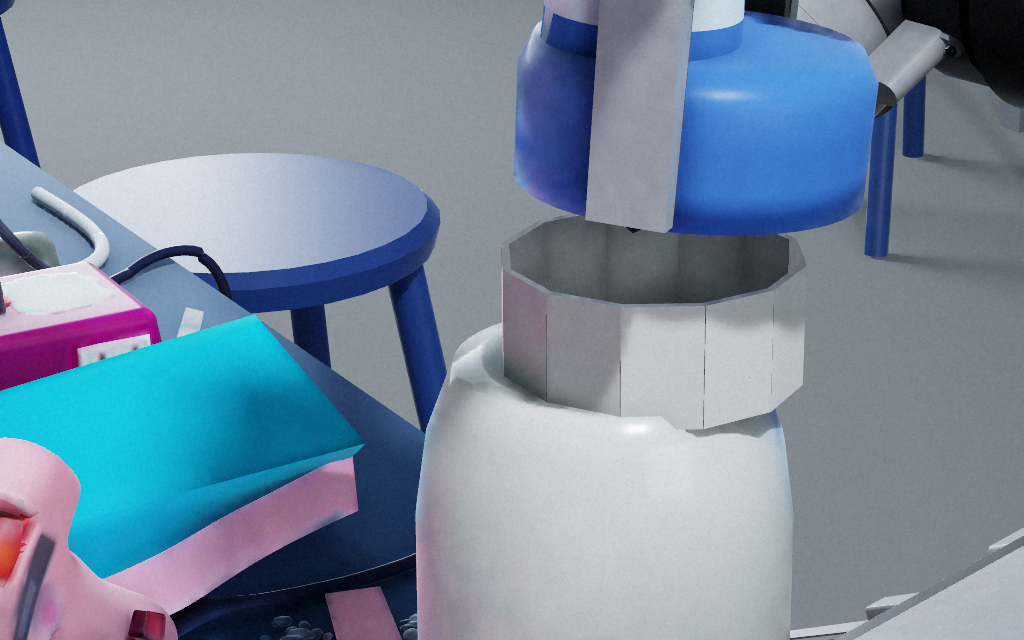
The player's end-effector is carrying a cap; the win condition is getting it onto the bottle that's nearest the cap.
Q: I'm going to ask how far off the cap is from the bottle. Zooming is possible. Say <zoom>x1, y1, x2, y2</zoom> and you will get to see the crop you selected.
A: <zoom>424, 0, 1024, 600</zoom>
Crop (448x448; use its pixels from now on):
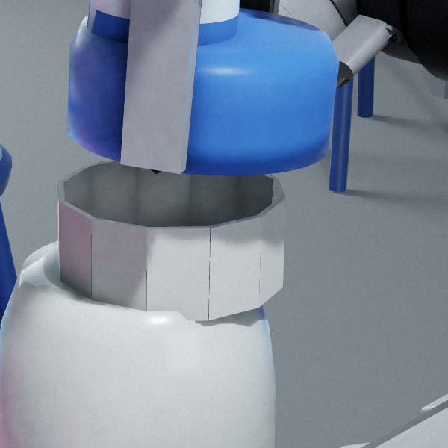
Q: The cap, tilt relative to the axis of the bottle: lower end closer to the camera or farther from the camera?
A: closer
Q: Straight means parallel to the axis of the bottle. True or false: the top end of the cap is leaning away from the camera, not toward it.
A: True
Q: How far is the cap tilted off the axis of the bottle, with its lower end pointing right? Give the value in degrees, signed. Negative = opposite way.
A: -3.8
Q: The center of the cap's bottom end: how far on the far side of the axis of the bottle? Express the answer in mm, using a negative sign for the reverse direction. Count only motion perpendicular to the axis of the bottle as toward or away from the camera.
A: -4.9
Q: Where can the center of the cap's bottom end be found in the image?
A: (197, 136)
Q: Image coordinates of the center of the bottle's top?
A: (169, 189)
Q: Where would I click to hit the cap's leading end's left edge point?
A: (66, 127)
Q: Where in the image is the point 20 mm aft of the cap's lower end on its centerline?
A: (204, 51)
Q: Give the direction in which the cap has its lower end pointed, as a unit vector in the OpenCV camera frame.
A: [-0.06, 0.94, 0.32]
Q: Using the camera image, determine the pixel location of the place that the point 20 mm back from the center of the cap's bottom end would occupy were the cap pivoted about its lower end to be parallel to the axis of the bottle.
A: (198, 52)
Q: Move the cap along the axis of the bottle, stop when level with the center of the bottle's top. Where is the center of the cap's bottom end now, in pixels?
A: (196, 196)
